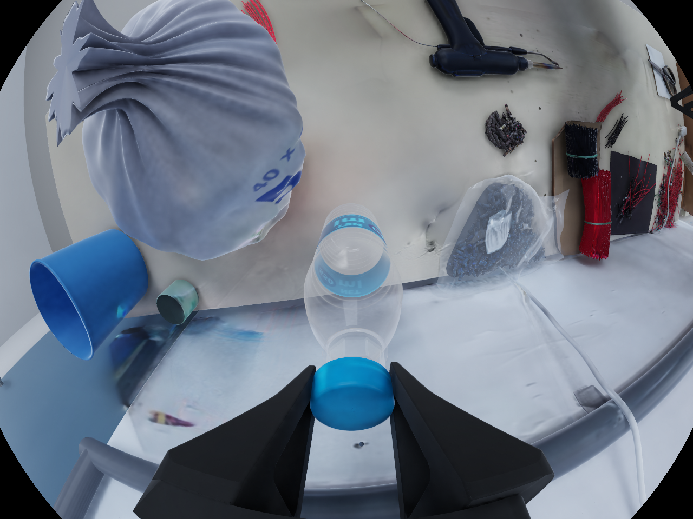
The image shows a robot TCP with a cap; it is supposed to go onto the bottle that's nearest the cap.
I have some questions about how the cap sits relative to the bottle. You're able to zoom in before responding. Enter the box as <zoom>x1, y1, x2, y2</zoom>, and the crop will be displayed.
<zoom>290, 330, 410, 450</zoom>
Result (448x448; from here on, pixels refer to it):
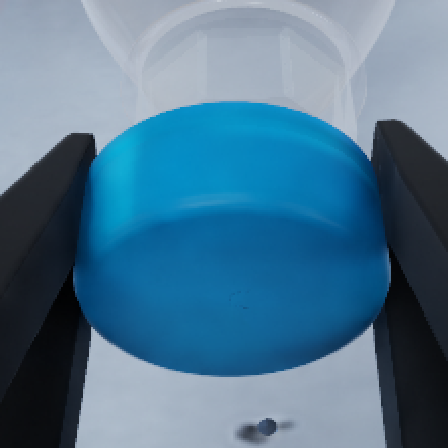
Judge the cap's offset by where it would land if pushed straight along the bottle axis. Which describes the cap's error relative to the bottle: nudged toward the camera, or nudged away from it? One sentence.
It's nudged toward the camera.
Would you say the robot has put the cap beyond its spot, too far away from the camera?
No
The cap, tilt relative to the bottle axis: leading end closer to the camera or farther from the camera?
Farther
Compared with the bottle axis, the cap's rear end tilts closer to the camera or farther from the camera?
Closer
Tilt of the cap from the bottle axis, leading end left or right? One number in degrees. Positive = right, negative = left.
0
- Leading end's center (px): (231,203)
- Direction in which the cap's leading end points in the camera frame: [0.00, -0.36, 0.93]
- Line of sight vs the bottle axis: 48 degrees
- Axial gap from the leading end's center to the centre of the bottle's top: 6.4 mm
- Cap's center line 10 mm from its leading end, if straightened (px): (231,274)
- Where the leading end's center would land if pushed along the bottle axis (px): (230,162)
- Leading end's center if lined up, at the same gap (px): (247,206)
